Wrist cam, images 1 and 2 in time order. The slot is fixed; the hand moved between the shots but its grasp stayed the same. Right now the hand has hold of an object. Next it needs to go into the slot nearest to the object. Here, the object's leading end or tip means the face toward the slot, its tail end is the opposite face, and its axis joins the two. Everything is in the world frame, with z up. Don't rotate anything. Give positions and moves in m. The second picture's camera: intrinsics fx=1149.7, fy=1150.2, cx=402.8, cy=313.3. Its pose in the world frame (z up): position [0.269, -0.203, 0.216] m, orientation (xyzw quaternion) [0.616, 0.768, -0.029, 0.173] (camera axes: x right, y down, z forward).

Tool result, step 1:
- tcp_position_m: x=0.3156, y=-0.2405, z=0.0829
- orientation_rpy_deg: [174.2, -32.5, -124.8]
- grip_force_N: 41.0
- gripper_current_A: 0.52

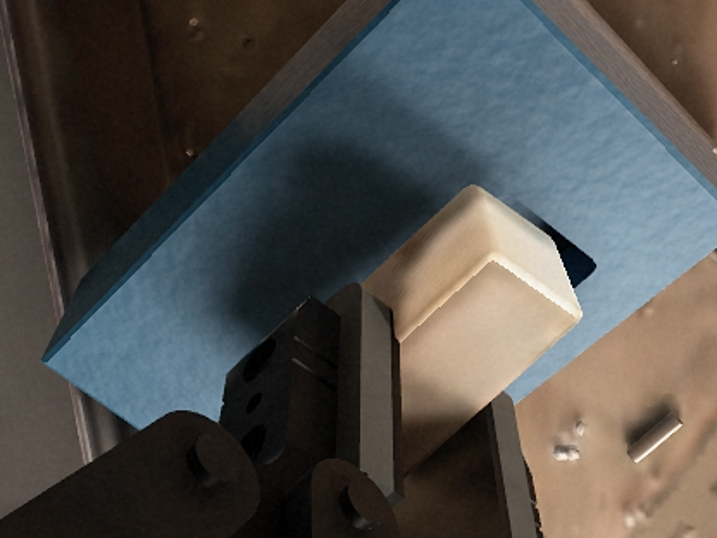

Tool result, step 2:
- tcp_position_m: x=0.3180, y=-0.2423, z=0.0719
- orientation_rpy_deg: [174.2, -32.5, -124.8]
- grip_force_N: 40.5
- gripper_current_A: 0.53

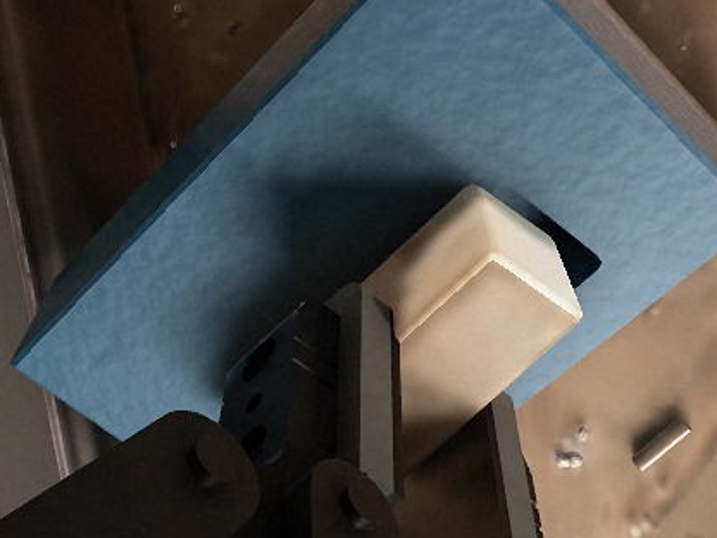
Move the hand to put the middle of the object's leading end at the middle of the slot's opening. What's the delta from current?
x=0.0019, y=0.0037, z=-0.0054
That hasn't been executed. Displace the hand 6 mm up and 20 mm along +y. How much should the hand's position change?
x=0.0000, y=0.0200, z=0.0060
